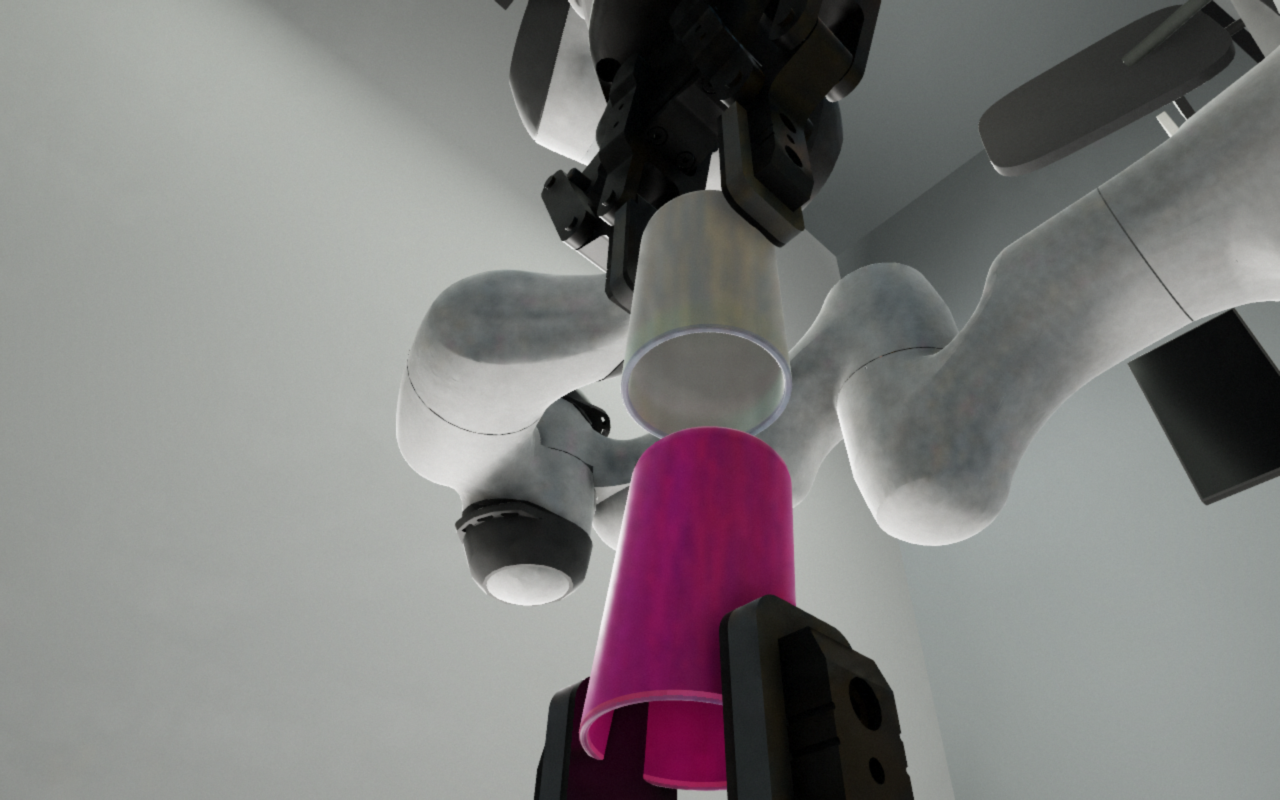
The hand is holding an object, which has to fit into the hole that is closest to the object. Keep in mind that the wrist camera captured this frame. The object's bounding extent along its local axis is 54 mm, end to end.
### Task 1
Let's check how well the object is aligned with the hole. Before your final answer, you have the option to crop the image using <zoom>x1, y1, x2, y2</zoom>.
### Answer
<zoom>390, 80, 1110, 800</zoom>
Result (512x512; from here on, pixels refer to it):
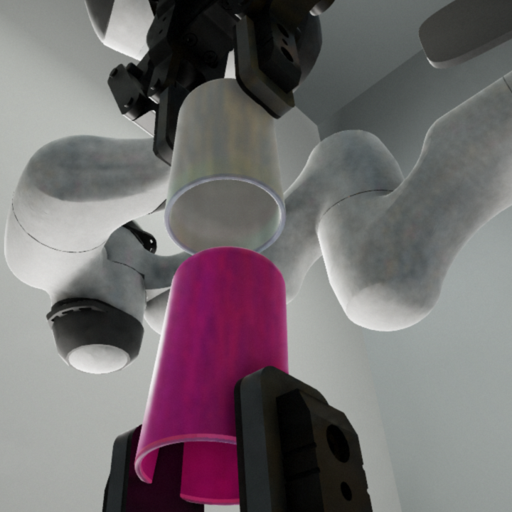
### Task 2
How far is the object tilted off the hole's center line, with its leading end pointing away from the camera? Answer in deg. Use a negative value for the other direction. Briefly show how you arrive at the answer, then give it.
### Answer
If it were straight, the object would be seen about 51° from end-on
It's seen about 49° from end-on
Its rear end leans 51 - 49 = 2° nearer to the camera, so its leading end points further from the camera
Final answer: +2
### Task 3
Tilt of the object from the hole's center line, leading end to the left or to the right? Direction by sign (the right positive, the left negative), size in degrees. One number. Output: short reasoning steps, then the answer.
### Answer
Leading end at (228, 277)
50 mm back along its center line: (223, 460)
If it were straight, that would be at (237, 463)
The difference has a component of 13.4 px to the left
At about 4.82 px/mm, that's 13.4 / 4.82 = 2.8 mm
Its rear end leans asin(2.8 / 50) = 3° that way, so its leading end points to the right
Final answer: +3
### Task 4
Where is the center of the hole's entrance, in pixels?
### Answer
(224, 221)
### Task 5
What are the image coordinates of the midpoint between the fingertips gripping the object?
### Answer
(217, 444)
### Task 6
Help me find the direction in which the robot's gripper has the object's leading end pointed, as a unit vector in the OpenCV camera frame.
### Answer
[0.08, -0.70, 0.71]
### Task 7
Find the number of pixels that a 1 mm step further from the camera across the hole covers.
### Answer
2.4
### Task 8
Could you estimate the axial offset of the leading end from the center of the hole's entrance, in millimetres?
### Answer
22.5 mm
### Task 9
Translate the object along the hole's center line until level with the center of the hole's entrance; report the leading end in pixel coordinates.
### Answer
(226, 218)
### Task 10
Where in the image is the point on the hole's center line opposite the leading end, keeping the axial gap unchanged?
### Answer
(227, 281)
